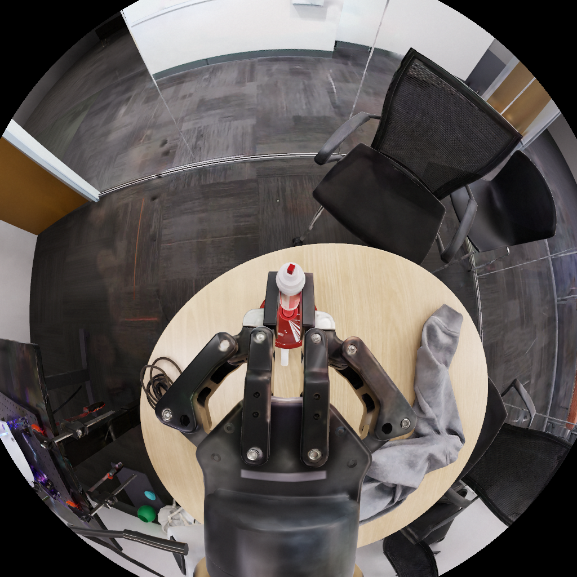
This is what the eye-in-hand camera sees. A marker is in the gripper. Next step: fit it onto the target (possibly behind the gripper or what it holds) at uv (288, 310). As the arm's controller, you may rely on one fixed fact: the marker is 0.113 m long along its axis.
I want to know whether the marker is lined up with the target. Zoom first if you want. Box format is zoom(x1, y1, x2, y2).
zoom(220, 240, 320, 340)
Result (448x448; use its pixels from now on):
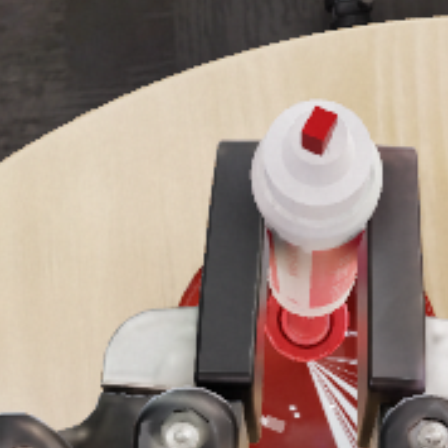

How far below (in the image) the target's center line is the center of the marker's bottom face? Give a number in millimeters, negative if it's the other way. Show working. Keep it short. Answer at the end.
Leading end at (311, 275), target at (306, 318)
Gap along the axis ≈ 2.0 mm
Pushed straight on, it lands at (310, 276)
Its miss has a component of 42.0 px toward the top of the picture
Scale that way ≈ 4.64 px/mm
Offset = 42.0 / 4.64 = 9.1 mm
So: -9.1

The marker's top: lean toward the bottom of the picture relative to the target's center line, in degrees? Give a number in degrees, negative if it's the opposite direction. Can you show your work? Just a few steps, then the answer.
Leading end at (311, 275)
50 mm back along its center line: (313, 231)
If it were straight, that would be at (316, 250)
The difference has a component of 18.7 px toward the top of the picture
At about 6.05 px/mm, that's 18.7 / 6.05 = 3.1 mm
Its top leans asin(3.1 / 50) = 4° that way, so its leading end points toward the bottom of the picture
So: -4

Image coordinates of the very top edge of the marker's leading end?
(311, 233)

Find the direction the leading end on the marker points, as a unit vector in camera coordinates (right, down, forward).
[0.00, 0.20, 0.98]

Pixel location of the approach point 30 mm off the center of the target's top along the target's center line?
(308, 311)

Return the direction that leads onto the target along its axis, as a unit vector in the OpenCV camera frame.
[-0.01, 0.14, 0.99]

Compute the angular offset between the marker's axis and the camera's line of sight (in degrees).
8

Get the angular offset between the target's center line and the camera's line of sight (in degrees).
2

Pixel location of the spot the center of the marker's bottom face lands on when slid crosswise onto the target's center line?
(306, 317)
